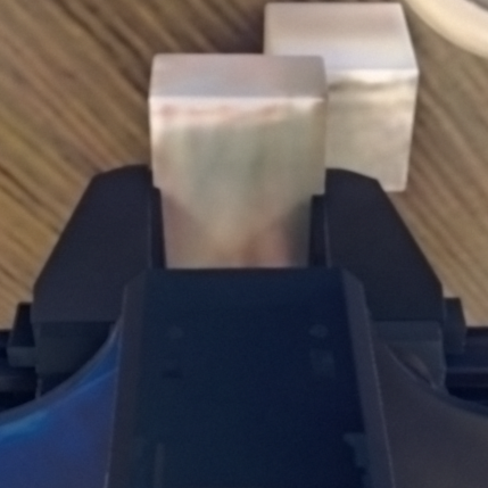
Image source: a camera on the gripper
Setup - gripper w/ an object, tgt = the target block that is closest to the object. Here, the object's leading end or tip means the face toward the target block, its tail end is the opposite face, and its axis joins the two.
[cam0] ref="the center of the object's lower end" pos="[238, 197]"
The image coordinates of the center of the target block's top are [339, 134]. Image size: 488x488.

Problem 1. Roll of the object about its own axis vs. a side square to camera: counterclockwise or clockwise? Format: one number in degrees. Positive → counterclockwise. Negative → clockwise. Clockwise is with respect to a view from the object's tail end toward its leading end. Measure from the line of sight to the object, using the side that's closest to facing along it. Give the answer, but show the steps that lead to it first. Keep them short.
Across its leading end, its midline runs from [160, 197] to [316, 197]
Square to the camera, that would run from [160, 197] to [316, 196]
So it's rolled about 1° clockwise
So: -1
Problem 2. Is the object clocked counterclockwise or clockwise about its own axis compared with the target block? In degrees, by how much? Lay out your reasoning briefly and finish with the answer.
Across its leading end, its midline runs from [160, 197] to [316, 197]
Matched to the target block, that would run from [160, 197] to [316, 197]
So it's rolled about 0°
So: 0 degrees
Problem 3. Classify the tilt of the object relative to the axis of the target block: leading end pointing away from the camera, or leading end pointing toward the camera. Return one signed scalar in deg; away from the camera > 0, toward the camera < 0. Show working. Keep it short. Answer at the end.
If it were straight, the object would be seen about 35° from end-on
It's seen about 35° from end-on
Its tail end leans 35 - 35 = 0°
So: 0
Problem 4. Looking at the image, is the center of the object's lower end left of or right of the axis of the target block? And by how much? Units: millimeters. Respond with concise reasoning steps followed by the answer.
Leading end at [238, 197], target block at [339, 134]
Gap along the axis ≈ 17.9 mm
Pushed straight on, it lands at [238, 144]
Its miss has a component of 102.3 px left
Scale that way ≈ 5.09 px/mm
Offset = 102.3 / 5.09 = 20.1 mm
So: left, 20.1 mm
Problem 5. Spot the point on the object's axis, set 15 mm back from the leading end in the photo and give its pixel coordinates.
[239, 246]
